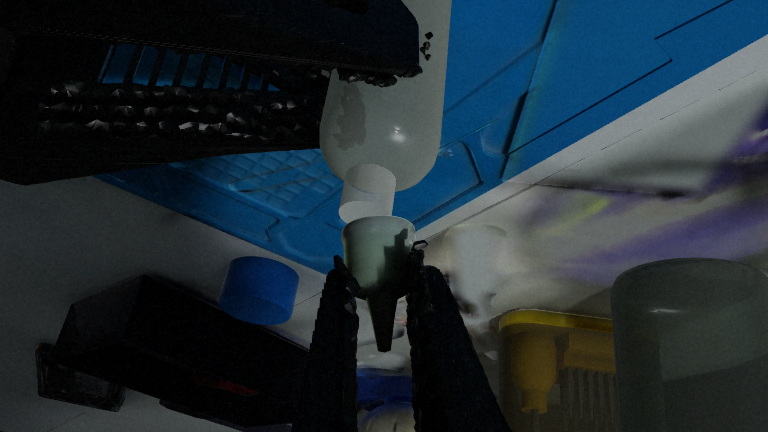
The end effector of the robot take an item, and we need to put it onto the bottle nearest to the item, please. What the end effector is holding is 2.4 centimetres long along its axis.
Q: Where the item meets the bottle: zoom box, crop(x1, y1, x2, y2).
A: crop(240, 190, 450, 400)
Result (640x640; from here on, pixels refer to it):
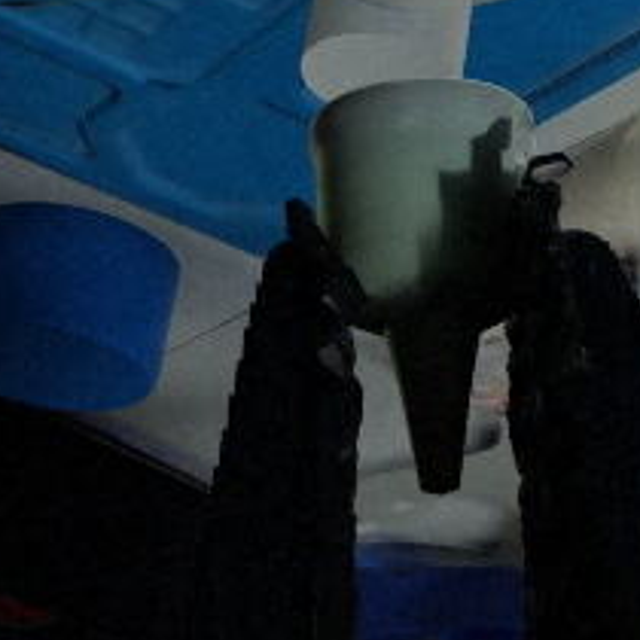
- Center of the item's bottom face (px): (421, 127)
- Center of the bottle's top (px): (380, 78)
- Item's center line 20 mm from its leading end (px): (438, 425)
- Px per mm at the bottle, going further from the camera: 7.9
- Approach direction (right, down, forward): [0.12, -0.84, 0.53]
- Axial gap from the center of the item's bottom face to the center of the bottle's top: 3.9 mm
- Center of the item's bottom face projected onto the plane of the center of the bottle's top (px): (428, 78)

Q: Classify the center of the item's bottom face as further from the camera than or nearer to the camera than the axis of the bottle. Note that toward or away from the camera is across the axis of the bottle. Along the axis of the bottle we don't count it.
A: Nearer

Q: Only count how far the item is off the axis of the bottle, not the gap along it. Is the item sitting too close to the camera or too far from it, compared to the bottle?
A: Too close

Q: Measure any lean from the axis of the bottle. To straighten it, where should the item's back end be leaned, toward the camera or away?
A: It should be leaned toward the camera.

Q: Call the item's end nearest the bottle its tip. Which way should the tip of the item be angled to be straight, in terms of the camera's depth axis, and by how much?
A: Away from the camera, 4.6°

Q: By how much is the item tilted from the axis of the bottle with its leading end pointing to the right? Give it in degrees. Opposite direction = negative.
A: -10.3

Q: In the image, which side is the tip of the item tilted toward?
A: Left
